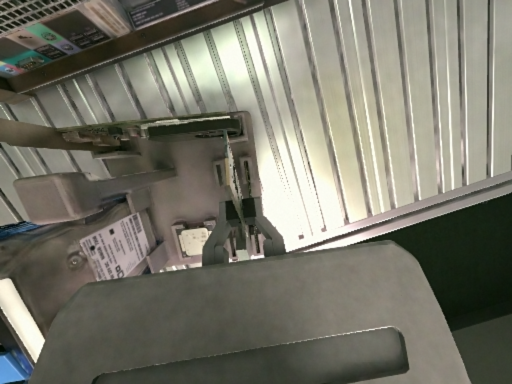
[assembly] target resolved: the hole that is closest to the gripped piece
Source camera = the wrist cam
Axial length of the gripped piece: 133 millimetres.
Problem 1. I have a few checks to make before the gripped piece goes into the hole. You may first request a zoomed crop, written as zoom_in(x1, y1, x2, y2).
zoom_in(170, 130, 340, 300)
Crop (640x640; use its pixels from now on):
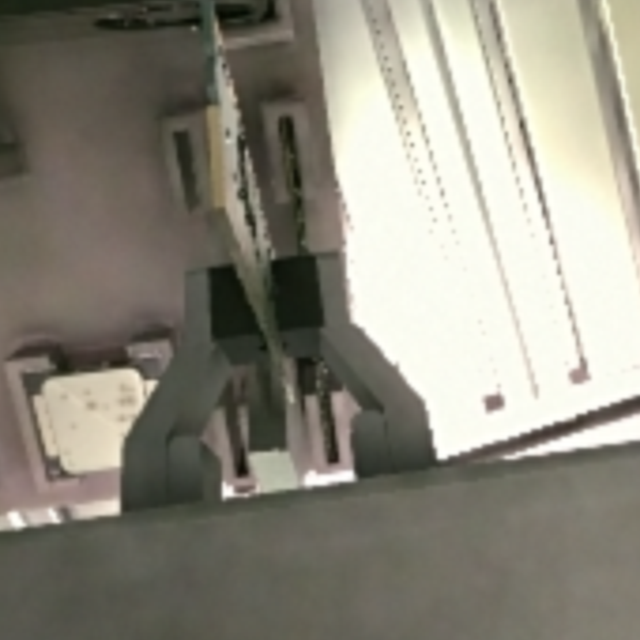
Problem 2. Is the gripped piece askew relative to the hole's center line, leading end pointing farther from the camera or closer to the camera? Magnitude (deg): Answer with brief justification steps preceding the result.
If it were straight, the gripped piece would be seen about 32° from end-on
It's seen about 13° from end-on
Its tail end leans 32 - 13 = 19° closer to the camera, so its leading end points farther from the camera
=> farther, 19 degrees
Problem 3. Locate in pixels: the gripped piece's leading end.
(287, 353)
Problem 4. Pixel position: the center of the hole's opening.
(263, 369)
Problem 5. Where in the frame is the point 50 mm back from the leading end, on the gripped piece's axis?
(274, 306)
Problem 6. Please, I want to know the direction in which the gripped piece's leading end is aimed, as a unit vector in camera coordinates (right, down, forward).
[0.01, 0.41, 0.91]
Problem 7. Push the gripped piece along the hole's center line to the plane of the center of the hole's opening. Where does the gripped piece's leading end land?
(289, 361)
